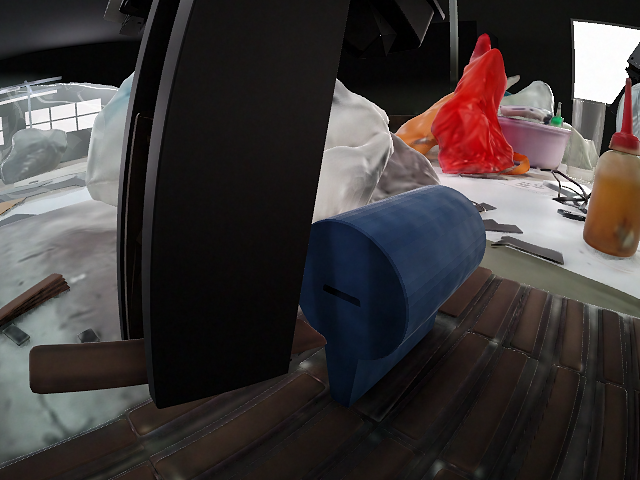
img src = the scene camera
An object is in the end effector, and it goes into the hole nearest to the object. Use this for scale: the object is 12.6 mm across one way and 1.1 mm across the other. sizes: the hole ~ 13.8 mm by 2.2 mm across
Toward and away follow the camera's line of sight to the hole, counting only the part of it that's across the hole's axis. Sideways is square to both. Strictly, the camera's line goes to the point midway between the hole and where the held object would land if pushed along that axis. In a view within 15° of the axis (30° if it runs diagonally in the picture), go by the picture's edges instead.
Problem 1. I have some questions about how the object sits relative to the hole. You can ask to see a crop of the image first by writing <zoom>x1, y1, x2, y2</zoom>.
<zoom>280, 250, 400, 370</zoom>
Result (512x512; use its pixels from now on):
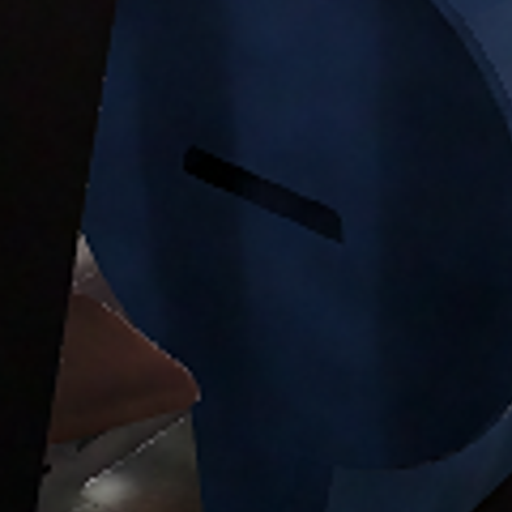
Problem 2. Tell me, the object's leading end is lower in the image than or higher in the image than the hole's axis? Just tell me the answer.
lower
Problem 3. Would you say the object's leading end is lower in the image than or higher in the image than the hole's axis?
lower
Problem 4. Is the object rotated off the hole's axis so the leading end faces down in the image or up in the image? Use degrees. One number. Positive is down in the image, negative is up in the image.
15
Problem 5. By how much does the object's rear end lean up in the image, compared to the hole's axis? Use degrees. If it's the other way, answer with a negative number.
15
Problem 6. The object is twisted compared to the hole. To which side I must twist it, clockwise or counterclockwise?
Counterclockwise
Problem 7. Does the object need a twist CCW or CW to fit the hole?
It needs a 5° twist CCW.
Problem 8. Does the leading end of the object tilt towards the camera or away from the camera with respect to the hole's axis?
away
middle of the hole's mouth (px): (260, 191)
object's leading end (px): (144, 338)
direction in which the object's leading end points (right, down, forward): [0.71, 0.03, 0.70]
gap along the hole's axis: 12.3 mm
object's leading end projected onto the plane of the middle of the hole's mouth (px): (279, 254)
